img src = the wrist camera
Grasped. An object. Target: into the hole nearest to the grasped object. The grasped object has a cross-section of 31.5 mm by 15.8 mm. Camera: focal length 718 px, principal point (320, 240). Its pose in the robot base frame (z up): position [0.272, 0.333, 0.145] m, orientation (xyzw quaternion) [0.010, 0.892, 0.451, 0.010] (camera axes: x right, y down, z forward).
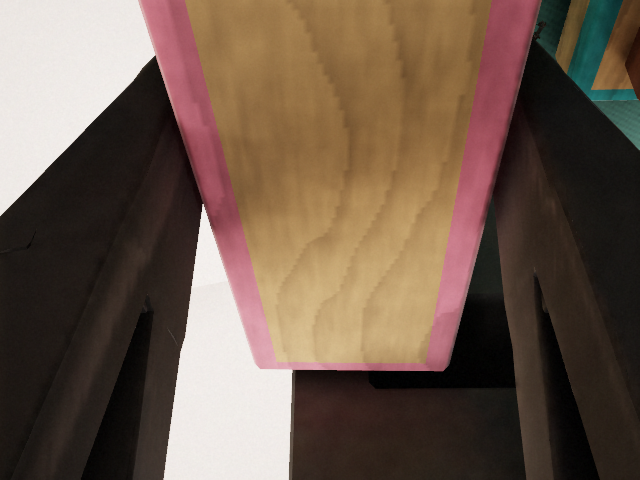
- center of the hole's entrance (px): (465, 338)
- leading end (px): (351, 328)
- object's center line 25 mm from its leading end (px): (348, 249)
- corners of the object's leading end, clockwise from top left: (262, 287), (443, 287), (448, 373), (254, 371)
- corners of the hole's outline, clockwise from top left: (365, 294), (555, 292), (576, 387), (368, 388)
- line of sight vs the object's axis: 26°
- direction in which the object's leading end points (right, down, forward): [0.05, 0.54, 0.84]
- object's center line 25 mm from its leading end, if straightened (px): (351, 240)
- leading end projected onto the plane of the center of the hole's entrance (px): (351, 341)
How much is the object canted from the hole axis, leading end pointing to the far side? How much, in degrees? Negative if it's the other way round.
4
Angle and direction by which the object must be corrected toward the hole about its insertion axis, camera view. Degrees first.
2° counterclockwise
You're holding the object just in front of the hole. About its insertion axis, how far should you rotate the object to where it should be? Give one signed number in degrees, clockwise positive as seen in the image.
-2°
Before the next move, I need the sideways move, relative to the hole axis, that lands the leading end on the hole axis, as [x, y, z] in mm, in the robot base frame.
[-19.8, -0.2, -0.4]
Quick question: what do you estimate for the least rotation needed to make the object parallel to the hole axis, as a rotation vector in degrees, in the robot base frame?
[4, 0, -1]
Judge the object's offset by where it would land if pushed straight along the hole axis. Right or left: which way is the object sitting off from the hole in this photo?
left
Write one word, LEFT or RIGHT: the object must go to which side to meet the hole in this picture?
RIGHT
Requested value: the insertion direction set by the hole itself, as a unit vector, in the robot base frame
[-0.01, 1.00, 0.00]
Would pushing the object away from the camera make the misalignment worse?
No
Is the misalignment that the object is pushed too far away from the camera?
No
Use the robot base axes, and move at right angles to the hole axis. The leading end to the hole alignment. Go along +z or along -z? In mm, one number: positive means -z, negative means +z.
0
